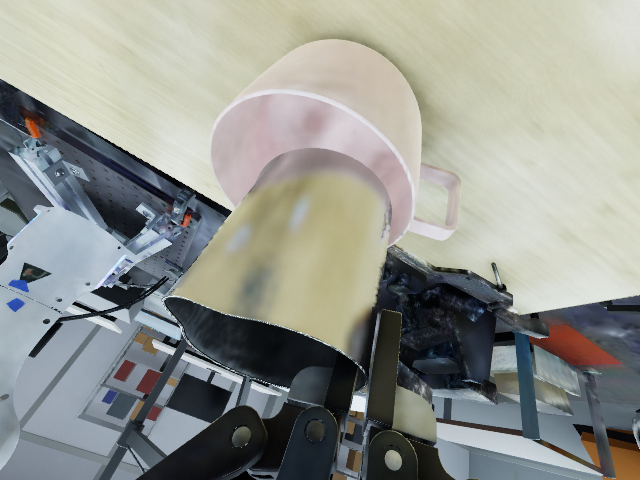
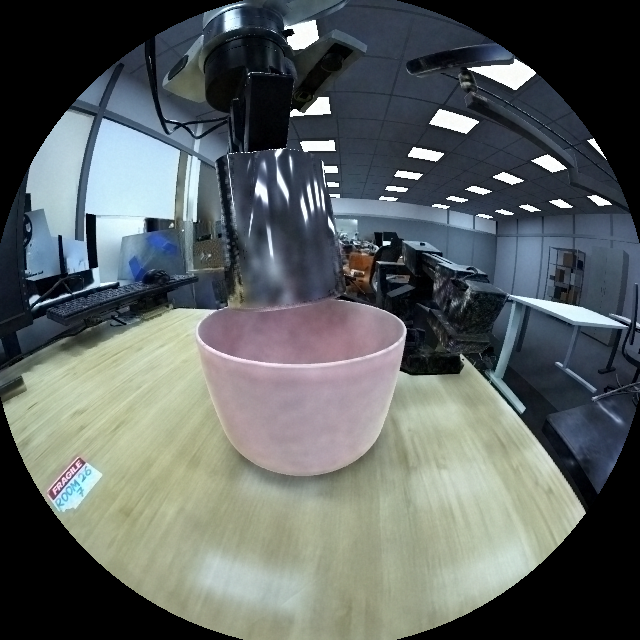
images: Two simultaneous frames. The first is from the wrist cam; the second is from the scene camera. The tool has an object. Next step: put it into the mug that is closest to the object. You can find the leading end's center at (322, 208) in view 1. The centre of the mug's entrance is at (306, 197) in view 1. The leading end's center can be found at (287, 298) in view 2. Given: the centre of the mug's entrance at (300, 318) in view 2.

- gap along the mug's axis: 9.7 mm
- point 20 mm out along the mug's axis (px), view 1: (293, 222)

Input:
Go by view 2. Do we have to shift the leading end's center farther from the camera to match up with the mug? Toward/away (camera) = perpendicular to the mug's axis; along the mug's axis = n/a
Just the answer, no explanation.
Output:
no

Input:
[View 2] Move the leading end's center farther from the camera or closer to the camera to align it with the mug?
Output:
closer
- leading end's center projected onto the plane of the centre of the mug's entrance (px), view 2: (287, 313)
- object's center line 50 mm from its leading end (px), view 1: (298, 283)

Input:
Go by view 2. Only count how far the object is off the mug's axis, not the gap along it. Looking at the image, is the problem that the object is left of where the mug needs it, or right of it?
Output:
It's left of it.

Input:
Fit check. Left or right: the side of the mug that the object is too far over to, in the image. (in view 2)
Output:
Left

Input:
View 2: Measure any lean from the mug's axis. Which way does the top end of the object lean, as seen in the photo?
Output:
Left

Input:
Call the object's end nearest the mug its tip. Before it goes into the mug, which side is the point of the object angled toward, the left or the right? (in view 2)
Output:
It's angled toward the right.
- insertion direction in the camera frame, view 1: [0.31, -0.78, 0.55]
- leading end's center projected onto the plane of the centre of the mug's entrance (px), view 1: (327, 196)

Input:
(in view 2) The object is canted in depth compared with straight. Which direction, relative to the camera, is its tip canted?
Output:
Toward the camera

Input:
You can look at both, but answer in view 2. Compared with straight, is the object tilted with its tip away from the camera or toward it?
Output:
It's tilted with its tip toward the camera.
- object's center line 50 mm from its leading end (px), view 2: (277, 221)

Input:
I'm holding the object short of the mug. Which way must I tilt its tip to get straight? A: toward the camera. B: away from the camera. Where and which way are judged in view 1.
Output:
A

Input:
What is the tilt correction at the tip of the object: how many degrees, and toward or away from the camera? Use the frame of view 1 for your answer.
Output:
7.7° toward the camera
